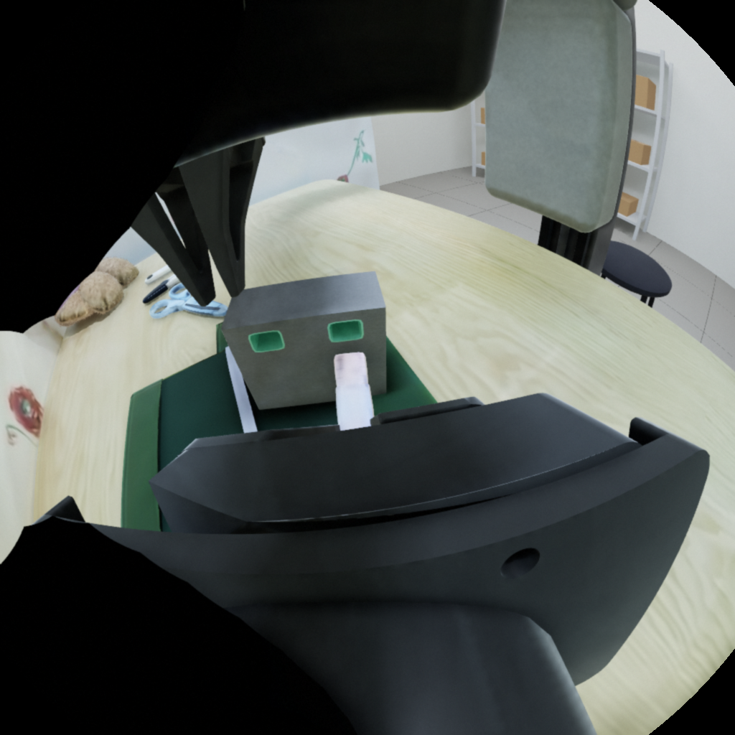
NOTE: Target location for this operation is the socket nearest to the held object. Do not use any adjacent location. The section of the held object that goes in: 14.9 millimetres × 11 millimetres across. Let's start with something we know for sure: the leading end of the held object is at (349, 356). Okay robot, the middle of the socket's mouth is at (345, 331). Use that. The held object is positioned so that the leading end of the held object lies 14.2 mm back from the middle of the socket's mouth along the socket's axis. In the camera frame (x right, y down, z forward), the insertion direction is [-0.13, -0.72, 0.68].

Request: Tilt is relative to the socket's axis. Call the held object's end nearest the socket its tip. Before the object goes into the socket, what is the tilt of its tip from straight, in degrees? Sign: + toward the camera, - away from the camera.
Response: +4°

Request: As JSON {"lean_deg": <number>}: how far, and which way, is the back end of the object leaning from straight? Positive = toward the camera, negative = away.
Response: {"lean_deg": -4}

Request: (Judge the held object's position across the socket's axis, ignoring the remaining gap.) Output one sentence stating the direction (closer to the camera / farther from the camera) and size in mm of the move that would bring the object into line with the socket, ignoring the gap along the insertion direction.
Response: Move it 4.3 mm closer to the camera.

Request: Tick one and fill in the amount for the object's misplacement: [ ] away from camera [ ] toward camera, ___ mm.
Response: Away from camera, 4.3 mm

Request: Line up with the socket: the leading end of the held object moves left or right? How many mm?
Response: Left, 0.2 mm

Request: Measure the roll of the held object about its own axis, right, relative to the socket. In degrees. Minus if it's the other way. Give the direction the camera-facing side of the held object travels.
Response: 1

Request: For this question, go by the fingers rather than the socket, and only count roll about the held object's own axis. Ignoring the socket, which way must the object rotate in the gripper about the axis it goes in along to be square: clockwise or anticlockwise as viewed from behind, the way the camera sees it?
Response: anticlockwise

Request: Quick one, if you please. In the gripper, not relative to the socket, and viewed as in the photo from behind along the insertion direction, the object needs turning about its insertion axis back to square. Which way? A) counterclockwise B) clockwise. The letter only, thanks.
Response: A

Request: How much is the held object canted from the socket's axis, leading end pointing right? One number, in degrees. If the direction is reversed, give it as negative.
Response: 1
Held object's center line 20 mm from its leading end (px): (353, 391)
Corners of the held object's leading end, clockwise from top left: (333, 352), (364, 349), (364, 361), (335, 364)
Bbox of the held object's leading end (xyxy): [333, 349, 364, 364]
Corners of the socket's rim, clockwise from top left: (328, 324), (360, 320), (362, 338), (331, 341)
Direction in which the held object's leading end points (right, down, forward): [-0.11, -0.77, 0.63]
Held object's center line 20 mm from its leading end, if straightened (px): (353, 389)
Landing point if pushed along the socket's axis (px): (347, 337)
